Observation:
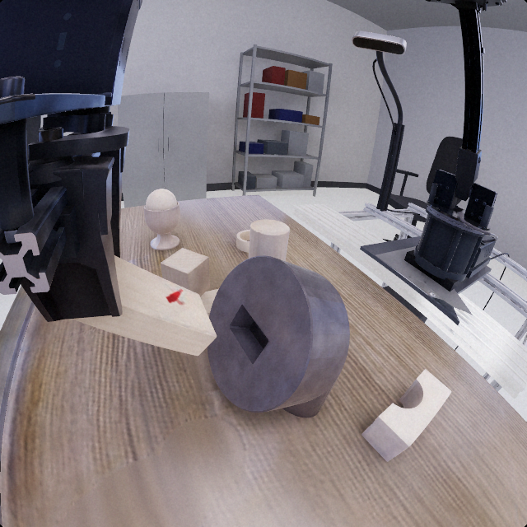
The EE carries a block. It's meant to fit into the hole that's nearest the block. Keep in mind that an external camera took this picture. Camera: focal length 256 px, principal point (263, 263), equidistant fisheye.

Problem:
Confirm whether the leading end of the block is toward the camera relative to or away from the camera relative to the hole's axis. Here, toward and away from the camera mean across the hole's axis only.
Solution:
Toward

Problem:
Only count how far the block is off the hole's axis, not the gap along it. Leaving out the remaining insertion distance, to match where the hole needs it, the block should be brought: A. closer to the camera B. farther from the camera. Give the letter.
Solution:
B

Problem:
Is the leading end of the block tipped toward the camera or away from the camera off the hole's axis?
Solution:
Away

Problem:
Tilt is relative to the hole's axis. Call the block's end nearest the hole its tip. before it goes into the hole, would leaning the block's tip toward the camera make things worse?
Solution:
no

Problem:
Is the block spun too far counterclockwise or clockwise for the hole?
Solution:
Clockwise

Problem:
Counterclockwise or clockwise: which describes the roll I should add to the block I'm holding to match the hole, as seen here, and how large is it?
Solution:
Counterclockwise, 5°.

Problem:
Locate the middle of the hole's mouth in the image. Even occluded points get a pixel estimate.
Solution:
(247, 333)

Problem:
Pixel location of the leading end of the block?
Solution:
(198, 324)

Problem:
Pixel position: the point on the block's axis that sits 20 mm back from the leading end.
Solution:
(164, 312)

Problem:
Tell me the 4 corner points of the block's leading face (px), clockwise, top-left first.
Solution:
(199, 293), (218, 336), (198, 357), (183, 313)

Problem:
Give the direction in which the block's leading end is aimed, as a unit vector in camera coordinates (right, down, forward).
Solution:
[0.60, 0.39, 0.69]

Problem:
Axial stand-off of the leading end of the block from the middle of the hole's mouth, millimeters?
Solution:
32.5 mm

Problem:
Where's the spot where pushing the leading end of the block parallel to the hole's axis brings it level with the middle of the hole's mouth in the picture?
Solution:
(249, 329)

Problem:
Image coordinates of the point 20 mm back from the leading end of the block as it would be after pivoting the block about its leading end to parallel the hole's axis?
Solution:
(160, 318)
